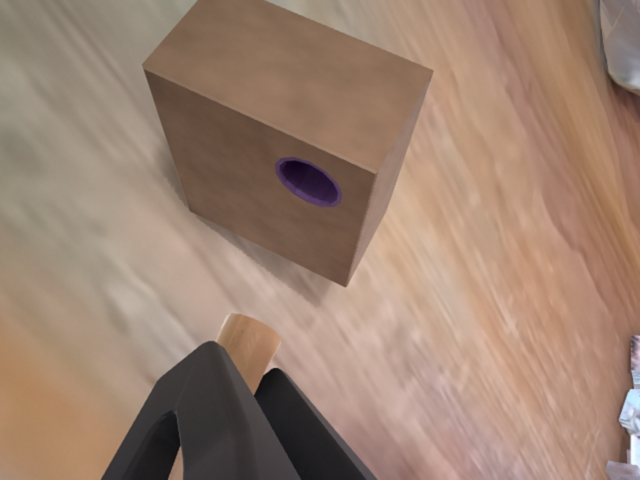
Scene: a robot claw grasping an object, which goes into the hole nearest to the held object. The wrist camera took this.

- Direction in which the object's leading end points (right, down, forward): [0.38, -0.79, 0.48]
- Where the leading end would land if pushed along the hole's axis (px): (331, 196)
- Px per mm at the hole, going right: 4.5
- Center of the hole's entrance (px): (308, 183)
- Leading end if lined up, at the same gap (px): (227, 314)
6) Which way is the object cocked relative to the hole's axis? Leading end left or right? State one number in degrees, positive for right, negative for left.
-3
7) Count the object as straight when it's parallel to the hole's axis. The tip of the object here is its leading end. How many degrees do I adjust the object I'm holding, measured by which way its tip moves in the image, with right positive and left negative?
3°
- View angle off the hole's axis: 62°
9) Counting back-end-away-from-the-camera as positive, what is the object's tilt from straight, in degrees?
-5 degrees
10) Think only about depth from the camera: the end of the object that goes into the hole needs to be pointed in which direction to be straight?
Toward the camera
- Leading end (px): (253, 329)
